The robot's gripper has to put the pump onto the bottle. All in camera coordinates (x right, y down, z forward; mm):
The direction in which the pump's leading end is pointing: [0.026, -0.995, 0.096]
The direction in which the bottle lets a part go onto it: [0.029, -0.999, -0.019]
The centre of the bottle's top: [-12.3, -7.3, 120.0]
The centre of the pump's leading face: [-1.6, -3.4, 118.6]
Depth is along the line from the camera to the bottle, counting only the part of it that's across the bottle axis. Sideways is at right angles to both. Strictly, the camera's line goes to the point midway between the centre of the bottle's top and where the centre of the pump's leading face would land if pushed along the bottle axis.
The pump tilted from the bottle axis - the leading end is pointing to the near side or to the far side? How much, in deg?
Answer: Far side, 7°

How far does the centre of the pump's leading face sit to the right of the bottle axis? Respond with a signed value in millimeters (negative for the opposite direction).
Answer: +11

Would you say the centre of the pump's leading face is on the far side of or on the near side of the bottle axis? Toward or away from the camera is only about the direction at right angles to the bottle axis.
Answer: Near side
